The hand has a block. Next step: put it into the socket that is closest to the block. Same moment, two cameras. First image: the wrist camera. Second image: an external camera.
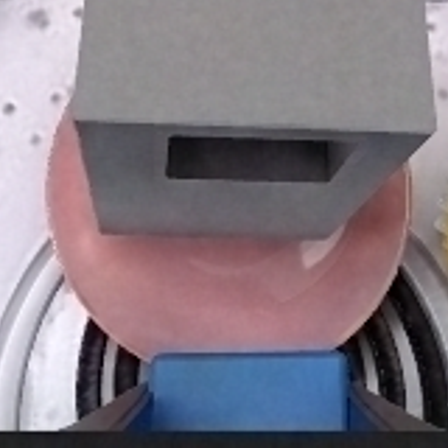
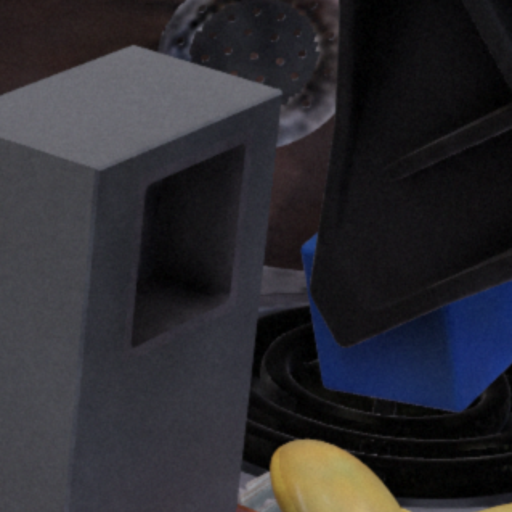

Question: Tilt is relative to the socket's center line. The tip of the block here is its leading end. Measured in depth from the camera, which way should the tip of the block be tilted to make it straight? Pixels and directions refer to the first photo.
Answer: Toward the camera
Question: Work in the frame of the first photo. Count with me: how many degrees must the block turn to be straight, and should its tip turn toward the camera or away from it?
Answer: 9 degrees, toward the camera.
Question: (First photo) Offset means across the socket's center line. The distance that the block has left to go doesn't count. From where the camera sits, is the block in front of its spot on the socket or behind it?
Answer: in front
